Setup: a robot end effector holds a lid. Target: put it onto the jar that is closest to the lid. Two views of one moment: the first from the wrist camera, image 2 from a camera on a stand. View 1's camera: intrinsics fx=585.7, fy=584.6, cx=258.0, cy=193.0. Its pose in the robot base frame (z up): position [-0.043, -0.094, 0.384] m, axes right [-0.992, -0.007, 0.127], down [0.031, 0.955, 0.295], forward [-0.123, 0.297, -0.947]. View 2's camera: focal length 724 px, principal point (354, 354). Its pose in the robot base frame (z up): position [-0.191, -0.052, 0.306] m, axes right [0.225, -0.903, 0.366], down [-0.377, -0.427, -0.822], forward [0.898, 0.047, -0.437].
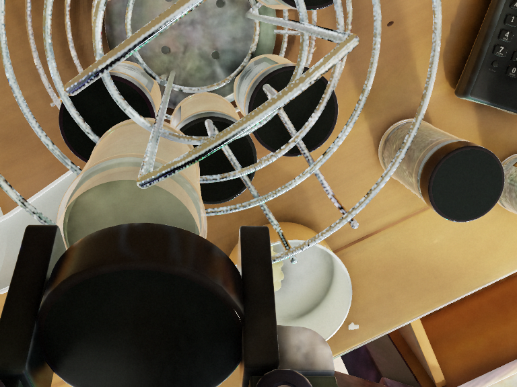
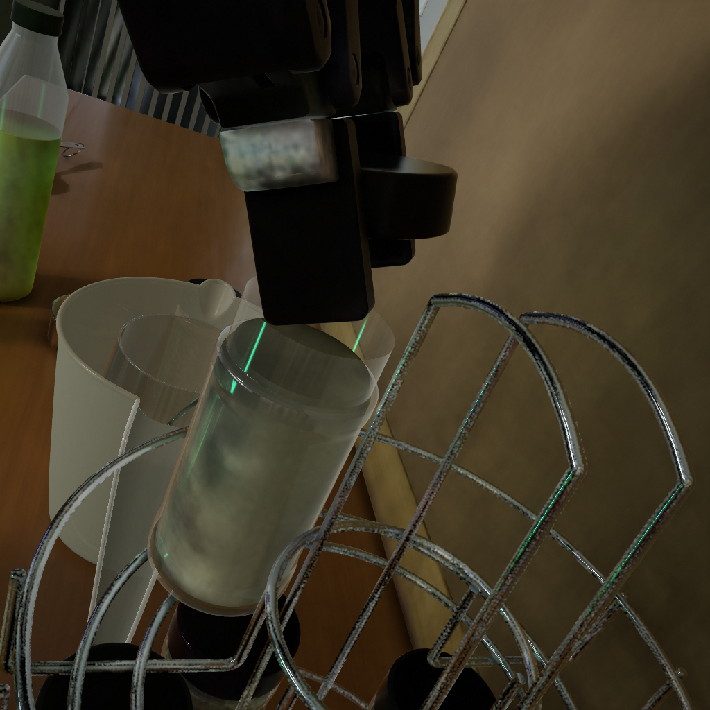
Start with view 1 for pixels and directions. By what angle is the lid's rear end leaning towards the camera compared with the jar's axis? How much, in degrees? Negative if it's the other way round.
-16.7

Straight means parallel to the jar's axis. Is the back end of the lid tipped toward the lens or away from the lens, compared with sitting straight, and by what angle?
Away from the lens, 16.7°
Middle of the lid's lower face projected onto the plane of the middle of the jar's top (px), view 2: (290, 364)

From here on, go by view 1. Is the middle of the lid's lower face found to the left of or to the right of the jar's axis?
Right

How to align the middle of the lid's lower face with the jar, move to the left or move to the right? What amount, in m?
0.0069 m left
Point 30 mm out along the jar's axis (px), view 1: (122, 276)

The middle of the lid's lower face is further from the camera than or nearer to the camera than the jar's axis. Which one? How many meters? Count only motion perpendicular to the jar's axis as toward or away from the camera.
0.0000 m
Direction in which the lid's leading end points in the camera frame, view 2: [-0.11, 0.93, 0.35]
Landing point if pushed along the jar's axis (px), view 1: (155, 236)
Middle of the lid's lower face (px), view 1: (148, 300)
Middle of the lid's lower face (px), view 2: (349, 217)
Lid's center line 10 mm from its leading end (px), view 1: (144, 332)
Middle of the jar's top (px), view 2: (303, 356)
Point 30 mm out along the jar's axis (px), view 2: (345, 252)
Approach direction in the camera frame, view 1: [-0.13, -0.30, 0.95]
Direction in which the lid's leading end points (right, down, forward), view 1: [-0.06, -0.55, 0.83]
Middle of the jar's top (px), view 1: (132, 233)

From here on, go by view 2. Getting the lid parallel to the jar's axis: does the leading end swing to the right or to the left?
Left

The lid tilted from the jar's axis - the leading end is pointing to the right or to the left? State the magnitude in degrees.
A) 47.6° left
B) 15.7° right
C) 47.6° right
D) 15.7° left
B
